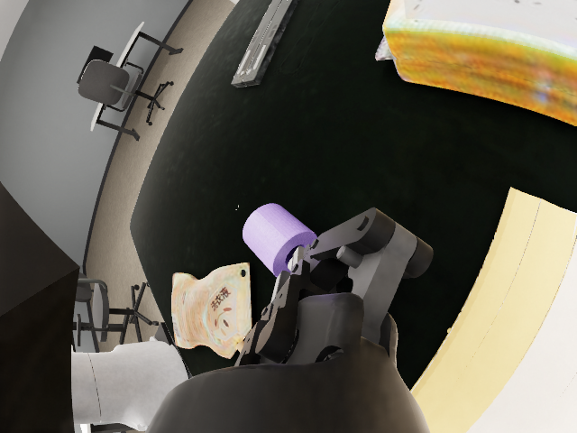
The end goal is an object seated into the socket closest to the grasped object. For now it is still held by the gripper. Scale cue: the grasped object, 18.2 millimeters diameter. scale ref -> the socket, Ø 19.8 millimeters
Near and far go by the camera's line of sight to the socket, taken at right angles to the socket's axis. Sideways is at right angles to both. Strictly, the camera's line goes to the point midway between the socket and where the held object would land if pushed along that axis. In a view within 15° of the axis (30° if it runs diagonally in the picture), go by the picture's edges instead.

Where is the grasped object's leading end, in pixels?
[295, 260]

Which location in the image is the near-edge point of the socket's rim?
[290, 250]

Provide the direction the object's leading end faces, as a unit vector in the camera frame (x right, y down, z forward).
[-0.62, -0.56, 0.55]

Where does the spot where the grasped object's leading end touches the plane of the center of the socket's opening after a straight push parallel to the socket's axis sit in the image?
[292, 257]

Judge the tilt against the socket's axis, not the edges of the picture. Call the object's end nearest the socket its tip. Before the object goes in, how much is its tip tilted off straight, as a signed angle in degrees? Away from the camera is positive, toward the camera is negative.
-6.3°

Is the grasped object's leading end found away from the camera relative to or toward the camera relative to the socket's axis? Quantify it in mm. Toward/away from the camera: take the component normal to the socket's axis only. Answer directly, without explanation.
Toward, 1.7 mm

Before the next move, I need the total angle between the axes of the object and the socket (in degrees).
6.5 degrees
